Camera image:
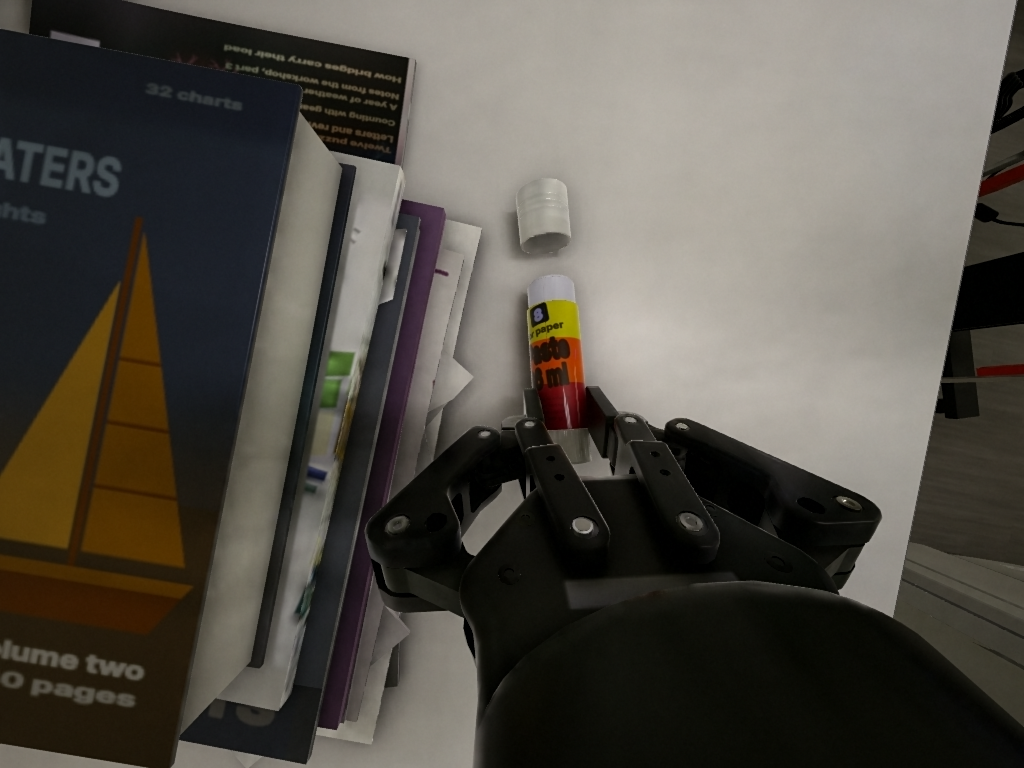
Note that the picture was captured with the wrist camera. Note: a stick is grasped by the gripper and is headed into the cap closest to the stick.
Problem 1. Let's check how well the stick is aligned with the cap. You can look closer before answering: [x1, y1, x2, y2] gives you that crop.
[430, 180, 730, 480]
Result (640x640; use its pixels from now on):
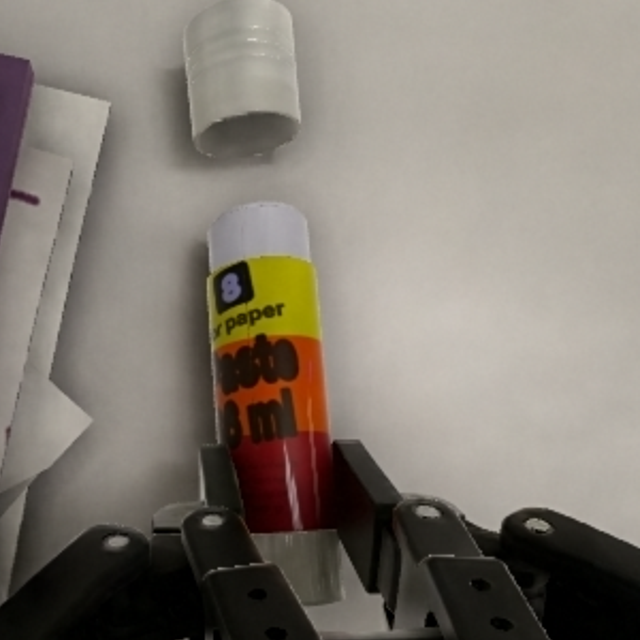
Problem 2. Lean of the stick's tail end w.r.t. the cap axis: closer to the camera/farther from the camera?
closer
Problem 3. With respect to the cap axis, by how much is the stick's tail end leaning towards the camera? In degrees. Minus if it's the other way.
8.5
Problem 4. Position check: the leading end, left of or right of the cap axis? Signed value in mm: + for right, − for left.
0.4
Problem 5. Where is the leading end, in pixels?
(256, 221)
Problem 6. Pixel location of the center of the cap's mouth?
(246, 136)
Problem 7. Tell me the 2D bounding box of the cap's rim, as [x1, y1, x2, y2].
[197, 112, 297, 157]
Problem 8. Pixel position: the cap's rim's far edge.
(248, 156)
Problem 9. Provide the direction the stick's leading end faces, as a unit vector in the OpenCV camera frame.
[-0.06, -0.99, 0.13]
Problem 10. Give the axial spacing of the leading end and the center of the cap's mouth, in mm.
22.6
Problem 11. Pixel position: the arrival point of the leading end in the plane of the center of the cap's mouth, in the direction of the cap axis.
(248, 138)
